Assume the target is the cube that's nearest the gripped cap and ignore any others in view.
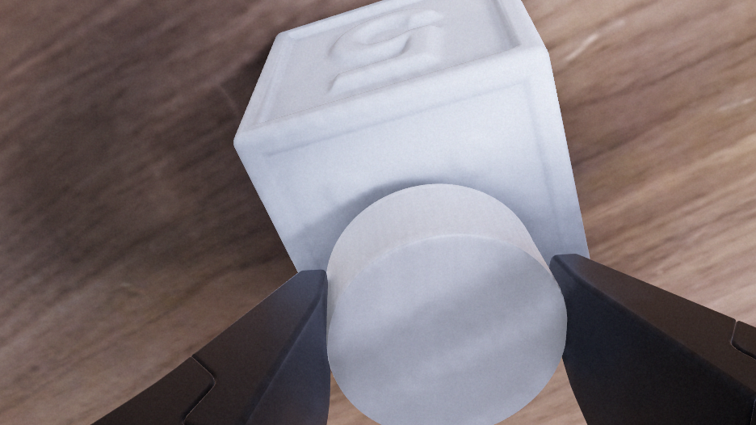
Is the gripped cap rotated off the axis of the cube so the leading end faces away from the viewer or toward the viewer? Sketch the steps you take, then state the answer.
If it were straight, the gripped cap would be seen about 40° from end-on
It's seen about 31° from end-on
Its back end leans 40 - 31 = 9° toward the viewer, so its leading end points away from the viewer
=> away
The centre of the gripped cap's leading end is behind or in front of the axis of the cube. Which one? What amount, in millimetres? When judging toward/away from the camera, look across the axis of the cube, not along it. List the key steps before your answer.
Leading end at (432, 282), cube at (428, 226)
Gap along the axis ≈ 8.5 mm
Pushed straight on, it lands at (430, 252)
Its miss has a component of 26.1 px away from the viewer
Scale that way ≈ 4.48 px/mm
Offset = 26.1 / 4.48 = 5.8 mm
=> behind, 5.8 mm
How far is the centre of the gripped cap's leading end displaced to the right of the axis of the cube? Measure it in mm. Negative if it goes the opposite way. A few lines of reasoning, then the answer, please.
Leading end at (432, 282), cube at (428, 226)
Gap along the axis ≈ 8.5 mm
Pushed straight on, it lands at (430, 252)
Its miss has a component of 0.1 px to the right
Scale that way ≈ 5.56 px/mm
Offset = 0.1 / 5.56 = 0.0 mm
=> 0.0
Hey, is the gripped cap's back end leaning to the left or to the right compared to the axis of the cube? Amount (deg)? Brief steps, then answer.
Leading end at (432, 282)
10 mm back along its center line: (441, 313)
If it were straight, that would be at (435, 322)
The difference has a component of 6.2 px to the right
At about 6.29 px/mm, that's 6.2 / 6.29 = 1.0 mm
Its back end leans asin(1.0 / 10) = 6° that way, so its leading end points to the left
=> right, 6°
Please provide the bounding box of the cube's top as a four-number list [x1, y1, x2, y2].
[227, 45, 599, 359]
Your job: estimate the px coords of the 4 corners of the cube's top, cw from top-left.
(227, 140), (549, 45), (599, 299), (339, 359)
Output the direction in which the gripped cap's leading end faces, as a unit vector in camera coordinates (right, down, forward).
[-0.09, -0.40, 0.91]
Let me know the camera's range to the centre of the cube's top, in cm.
12.2 cm
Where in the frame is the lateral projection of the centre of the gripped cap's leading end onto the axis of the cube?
(430, 255)
